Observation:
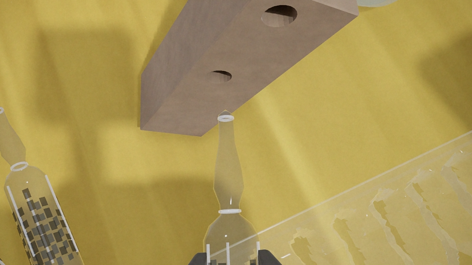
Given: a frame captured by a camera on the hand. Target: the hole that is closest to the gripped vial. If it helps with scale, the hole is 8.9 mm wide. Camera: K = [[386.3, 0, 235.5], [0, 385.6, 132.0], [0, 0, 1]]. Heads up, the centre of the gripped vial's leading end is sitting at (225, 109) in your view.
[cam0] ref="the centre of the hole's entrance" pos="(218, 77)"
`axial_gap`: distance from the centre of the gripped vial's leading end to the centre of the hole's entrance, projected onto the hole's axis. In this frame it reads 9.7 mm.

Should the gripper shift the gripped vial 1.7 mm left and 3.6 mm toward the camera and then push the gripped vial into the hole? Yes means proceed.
No. Tilt the gripped vial's tail end 4° toward the camera, pivoting on its leading end. Then make that move, and slide it straight in.
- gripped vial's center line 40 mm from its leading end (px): (231, 239)
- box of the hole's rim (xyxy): [204, 70, 231, 83]
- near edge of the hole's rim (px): (217, 70)
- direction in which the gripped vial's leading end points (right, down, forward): [-0.05, -0.96, 0.26]
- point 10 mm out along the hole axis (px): (219, 105)
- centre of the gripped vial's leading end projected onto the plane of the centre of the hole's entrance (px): (223, 82)
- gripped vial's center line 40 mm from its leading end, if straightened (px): (233, 238)
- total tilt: 4°
